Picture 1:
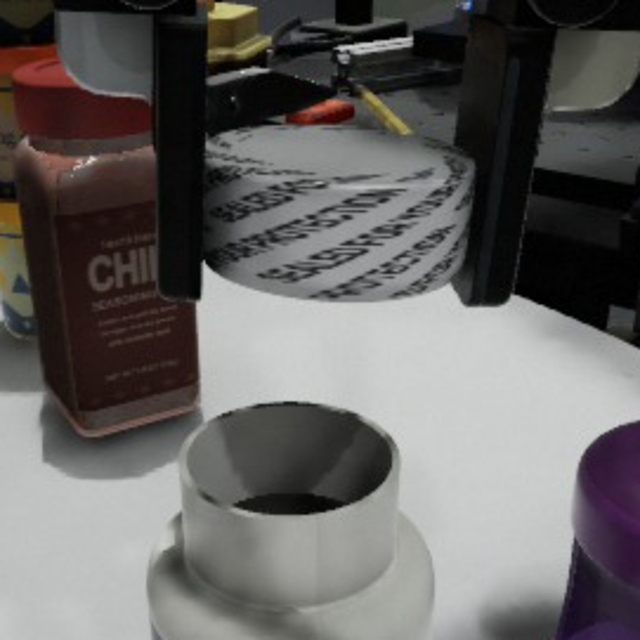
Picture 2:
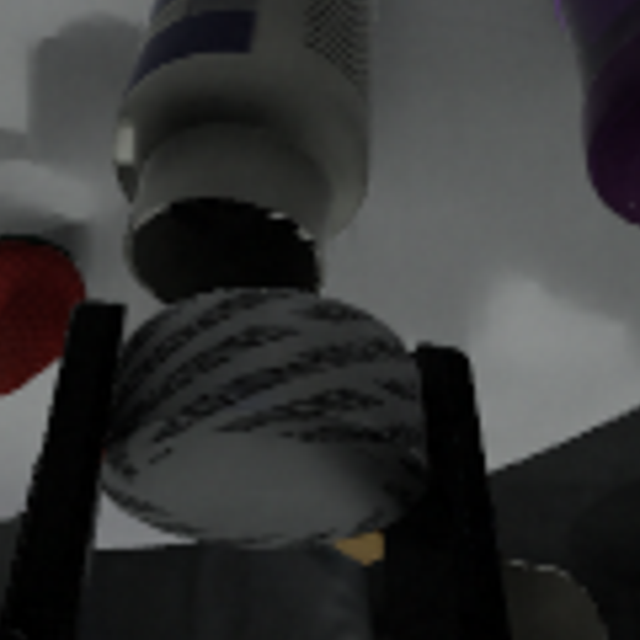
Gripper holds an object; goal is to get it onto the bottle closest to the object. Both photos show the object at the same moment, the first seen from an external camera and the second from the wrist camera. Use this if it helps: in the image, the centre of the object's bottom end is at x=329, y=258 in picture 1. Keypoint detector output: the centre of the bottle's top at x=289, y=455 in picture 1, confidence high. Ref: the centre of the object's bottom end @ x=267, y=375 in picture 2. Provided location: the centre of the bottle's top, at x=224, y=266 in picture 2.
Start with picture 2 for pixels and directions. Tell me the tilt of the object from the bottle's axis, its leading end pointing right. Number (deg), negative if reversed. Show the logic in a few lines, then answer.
Leading end at x=267, y=375
10 mm back along its center line: x=264, y=444
If it were straight, that would be at x=259, y=445
The difference has a component of 5.3 px right
At about 8.0 px/mm, that's 5.3 / 8.0 = 0.7 mm
Its rear end leans asin(0.7 / 10) = 4° that way, so its leading end points left
So: -4

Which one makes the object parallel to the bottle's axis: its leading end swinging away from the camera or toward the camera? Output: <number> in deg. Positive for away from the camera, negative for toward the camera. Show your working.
If it were straight, the object would be seen about 61° from end-on
It's seen about 58° from end-on
Its rear end leans 61 - 58 = 3° toward the camera, so its leading end points away from the camera
So: -3

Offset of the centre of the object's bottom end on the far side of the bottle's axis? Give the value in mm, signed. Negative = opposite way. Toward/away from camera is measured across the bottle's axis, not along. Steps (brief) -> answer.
Picture 2: leading end at x=267, y=375, bottle at x=224, y=266
Picture 1: leading end at x=329, y=258, bottle at x=289, y=455
Let g be the gap along the axis, d the offset away from picture 2's camera, and s the offset to the right in picture 2
s ≈ 8.5 mm
In picture 2 it looks 13.3 mm out along the axis: 0.8 g + 0.59 d - 0.02 s = 13.3
In picture 1 it looks 29.5 mm out along the axis: 0.85 g - 0.53 d + 0.09 s = 29.5
Solving: g = 26.0 mm, d = -12.5 mm
So: -12.5

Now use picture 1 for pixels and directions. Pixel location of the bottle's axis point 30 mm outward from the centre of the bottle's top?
x=287, y=269

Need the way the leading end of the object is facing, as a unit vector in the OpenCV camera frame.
[-0.04, 0.89, 0.44]

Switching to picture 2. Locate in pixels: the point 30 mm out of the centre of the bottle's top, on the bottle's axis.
x=196, y=434

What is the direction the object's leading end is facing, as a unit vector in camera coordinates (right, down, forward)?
[0.01, -0.78, 0.62]

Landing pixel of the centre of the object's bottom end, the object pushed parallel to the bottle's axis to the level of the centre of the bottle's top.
x=284, y=225

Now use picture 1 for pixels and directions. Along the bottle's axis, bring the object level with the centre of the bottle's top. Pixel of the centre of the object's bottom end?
x=327, y=409

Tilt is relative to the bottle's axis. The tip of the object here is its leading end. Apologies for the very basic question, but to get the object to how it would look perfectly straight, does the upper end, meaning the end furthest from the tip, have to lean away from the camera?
No

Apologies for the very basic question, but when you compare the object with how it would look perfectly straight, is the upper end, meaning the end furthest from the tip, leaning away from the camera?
Yes

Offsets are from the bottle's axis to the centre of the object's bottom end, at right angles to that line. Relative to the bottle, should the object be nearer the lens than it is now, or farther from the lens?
Nearer

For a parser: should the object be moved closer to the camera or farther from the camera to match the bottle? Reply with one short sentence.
It should be moved closer to the camera.
